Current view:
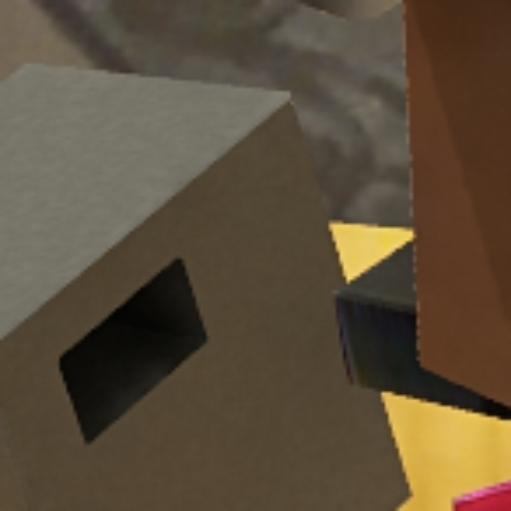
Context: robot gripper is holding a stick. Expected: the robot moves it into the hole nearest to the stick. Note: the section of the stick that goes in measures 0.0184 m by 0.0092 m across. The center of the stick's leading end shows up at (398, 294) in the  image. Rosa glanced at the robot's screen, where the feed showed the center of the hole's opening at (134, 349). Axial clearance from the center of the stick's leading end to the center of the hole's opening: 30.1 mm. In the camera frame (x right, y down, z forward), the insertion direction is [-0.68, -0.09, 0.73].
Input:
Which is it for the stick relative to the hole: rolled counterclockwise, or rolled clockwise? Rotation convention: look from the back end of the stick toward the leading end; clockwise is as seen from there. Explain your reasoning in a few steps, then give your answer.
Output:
Across its leading end, its midline runs from (391, 248) to (405, 339)
Matched to the hole, that would run from (387, 250) to (408, 336)
So it's rolled about 7° clockwise
Answer: clockwise
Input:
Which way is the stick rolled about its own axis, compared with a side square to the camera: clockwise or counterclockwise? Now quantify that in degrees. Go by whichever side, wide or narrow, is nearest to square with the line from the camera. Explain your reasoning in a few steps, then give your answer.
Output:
Across its leading end, its midline runs from (391, 248) to (405, 339)
Square to the camera, that would run from (409, 243) to (387, 344)
So it's rolled about 33° counterclockwise
Answer: counterclockwise, 33°
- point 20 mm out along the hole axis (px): (296, 378)
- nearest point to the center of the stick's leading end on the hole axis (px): (383, 393)
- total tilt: 3°
